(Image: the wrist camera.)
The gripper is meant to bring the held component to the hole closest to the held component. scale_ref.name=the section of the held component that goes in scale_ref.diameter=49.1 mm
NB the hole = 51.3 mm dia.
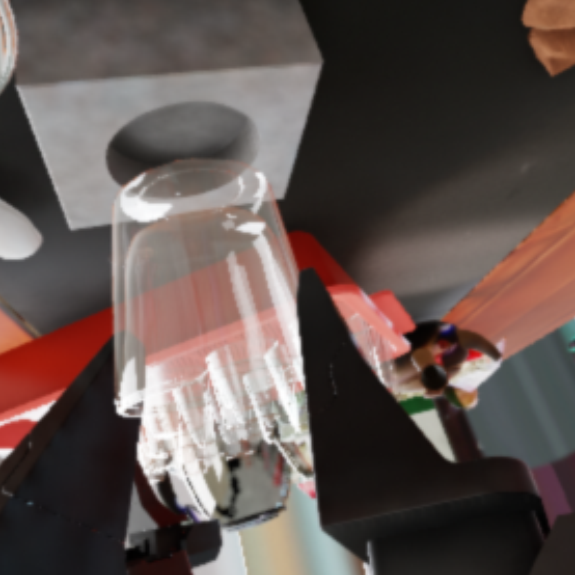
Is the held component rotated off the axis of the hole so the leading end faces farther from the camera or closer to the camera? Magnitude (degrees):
5 degrees closer

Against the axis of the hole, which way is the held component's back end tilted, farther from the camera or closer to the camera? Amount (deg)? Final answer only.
5 degrees farther

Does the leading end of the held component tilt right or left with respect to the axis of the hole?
Right

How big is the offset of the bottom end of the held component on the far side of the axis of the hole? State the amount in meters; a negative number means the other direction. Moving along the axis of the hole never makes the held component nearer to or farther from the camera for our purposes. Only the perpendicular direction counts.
-0.0086

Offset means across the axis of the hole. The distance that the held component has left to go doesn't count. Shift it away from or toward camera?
Away
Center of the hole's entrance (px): [185, 155]
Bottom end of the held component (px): [190, 194]
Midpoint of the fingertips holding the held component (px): [221, 305]
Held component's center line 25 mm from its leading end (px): [205, 271]
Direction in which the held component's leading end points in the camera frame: [-0.23, -0.90, 0.37]
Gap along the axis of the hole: 0.0206 m
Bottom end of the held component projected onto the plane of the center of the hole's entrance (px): [178, 140]
